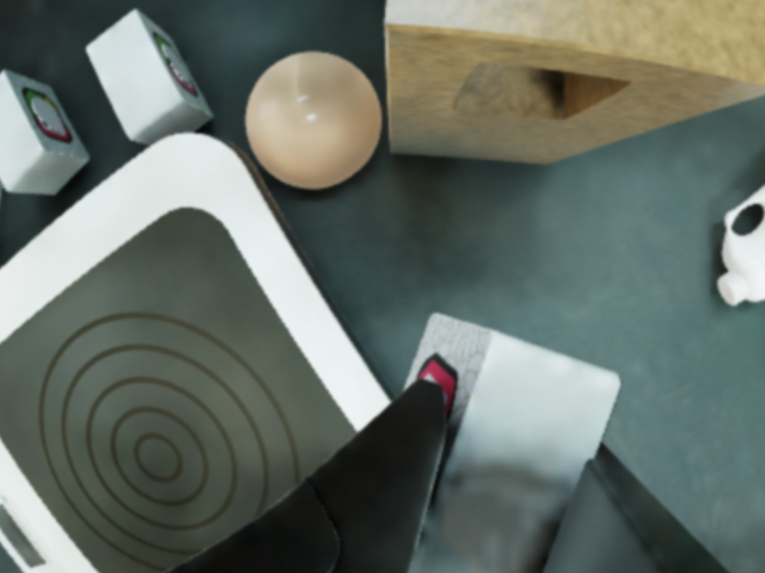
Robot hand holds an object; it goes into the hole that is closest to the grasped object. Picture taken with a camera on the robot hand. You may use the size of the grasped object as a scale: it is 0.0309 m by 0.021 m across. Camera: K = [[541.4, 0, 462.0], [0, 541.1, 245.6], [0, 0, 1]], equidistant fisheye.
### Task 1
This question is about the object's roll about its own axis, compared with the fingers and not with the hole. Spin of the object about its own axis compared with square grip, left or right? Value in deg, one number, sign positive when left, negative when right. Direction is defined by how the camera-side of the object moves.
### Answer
-10

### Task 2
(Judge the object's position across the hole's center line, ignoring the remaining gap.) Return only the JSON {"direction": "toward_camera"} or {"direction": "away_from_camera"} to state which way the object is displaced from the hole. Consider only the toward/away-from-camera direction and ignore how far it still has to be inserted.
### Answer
{"direction": "toward_camera"}

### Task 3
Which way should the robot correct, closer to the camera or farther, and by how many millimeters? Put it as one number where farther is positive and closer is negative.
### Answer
+5.4 mm

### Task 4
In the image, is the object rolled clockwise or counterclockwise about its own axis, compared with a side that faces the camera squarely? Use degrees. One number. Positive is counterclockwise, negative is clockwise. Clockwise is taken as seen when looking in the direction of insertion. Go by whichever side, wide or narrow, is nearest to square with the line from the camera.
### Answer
-24

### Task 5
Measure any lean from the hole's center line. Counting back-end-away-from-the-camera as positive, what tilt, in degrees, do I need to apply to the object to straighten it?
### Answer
13 degrees

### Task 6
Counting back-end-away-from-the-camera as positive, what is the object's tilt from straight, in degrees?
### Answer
-13 degrees

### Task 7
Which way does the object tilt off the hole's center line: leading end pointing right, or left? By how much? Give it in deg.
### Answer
15 degrees right

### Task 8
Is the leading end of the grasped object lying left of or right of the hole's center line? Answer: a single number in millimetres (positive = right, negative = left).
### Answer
0.3

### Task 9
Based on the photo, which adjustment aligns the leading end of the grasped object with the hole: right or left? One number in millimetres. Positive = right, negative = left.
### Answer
-0.3

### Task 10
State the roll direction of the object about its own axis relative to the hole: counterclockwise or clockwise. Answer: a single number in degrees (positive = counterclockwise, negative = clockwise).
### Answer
-9

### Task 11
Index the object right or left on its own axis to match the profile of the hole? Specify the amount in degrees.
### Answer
9 degrees left
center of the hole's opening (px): (529, 96)
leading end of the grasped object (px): (517, 340)
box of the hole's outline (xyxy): [449, 61, 636, 120]
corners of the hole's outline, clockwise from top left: (475, 61), (636, 82), (565, 120), (449, 109)
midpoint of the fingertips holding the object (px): (481, 430)
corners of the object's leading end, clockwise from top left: (432, 311), (495, 330), (625, 375), (531, 346)
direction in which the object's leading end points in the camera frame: [0.34, -0.93, 0.14]
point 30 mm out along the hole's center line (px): (519, 283)
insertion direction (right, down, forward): [0.06, -1.00, -0.05]
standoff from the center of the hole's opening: 38.1 mm
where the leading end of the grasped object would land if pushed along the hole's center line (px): (531, 88)
